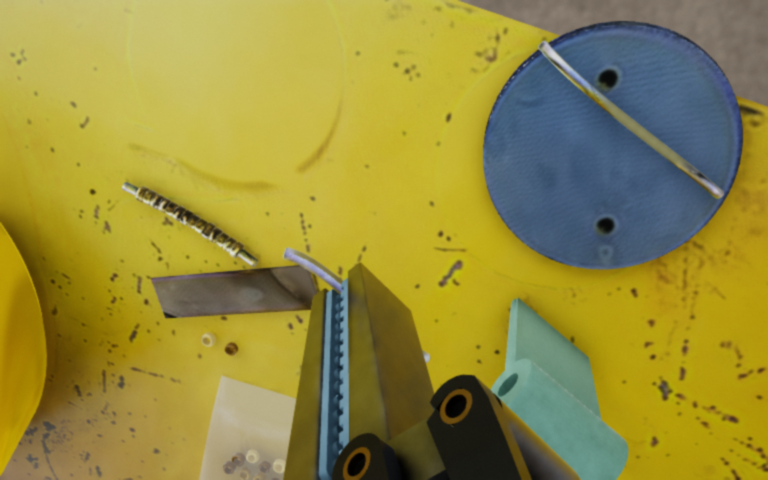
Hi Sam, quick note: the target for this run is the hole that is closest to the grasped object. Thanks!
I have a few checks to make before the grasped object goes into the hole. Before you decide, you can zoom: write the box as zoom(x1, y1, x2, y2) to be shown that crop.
zoom(380, 310, 550, 480)
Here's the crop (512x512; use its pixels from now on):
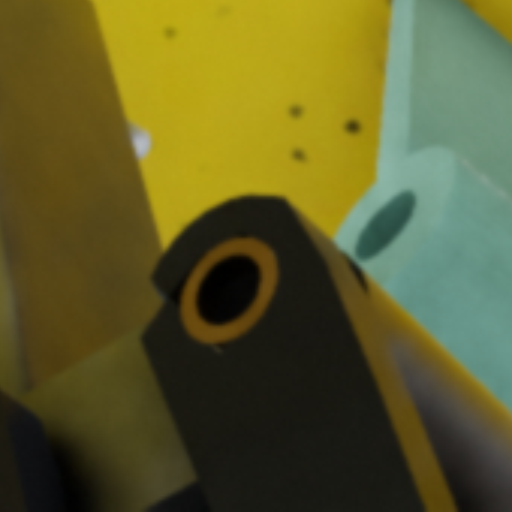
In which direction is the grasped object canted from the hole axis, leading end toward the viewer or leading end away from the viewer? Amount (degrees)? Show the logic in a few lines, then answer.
If it were straight, the grasped object would be seen about 76° from end-on
It's seen about 53° from end-on
Its rear end leans 76 - 53 = 23° toward the viewer, so its leading end points away from the viewer
=> away, 23°
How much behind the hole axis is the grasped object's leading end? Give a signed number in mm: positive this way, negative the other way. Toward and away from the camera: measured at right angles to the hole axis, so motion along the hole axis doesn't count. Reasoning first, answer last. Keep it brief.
Leading end at (142, 149), hole at (385, 225)
Gap along the axis ≈ 25.0 mm
Pushed straight in, it lands at (326, 302)
Its miss has a component of 0.7 px toward the viewer
Scale that way ≈ 3.71 px/mm
Offset = 0.7 / 3.71 = 0.2 mm
=> -0.2
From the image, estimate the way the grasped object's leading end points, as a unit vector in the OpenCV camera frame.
[0.67, 0.61, 0.43]
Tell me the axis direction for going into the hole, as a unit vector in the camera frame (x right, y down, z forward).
[0.76, 0.64, 0.05]
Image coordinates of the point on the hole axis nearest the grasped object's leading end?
(203, 73)
